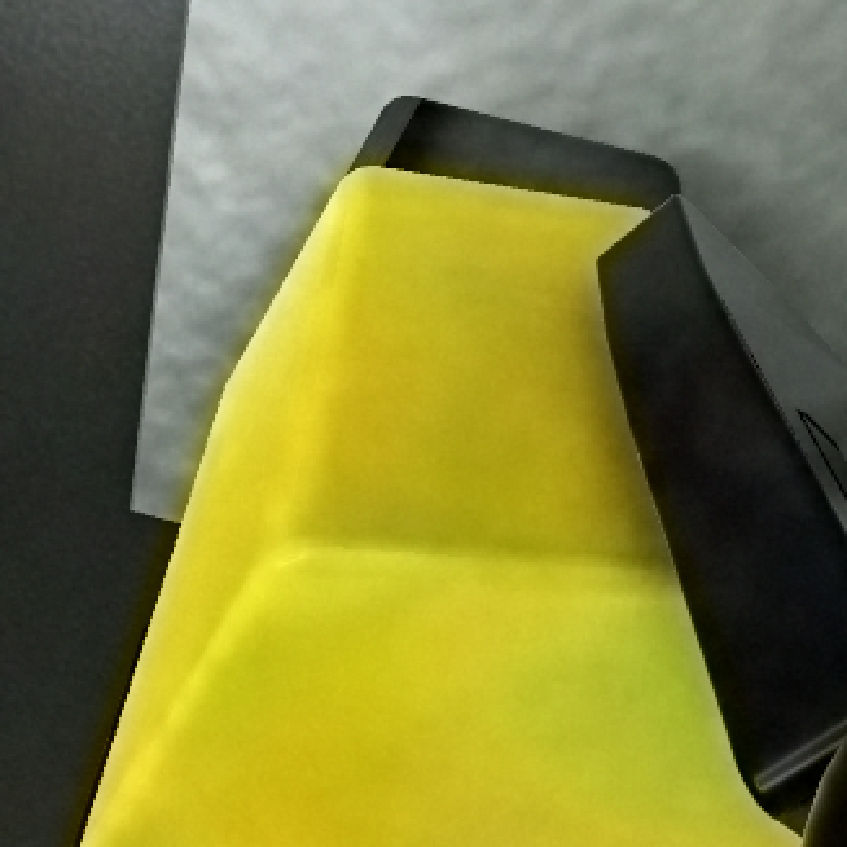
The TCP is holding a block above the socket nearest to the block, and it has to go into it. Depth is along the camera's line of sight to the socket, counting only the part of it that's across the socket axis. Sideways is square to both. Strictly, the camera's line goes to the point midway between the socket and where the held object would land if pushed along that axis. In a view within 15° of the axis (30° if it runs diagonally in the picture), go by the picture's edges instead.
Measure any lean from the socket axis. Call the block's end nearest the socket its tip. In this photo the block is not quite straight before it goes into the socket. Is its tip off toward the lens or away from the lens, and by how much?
Toward the lens, 3°
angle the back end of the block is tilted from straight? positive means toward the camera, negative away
-3°
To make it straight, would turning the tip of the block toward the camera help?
No
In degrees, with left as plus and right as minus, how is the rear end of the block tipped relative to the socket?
-15°
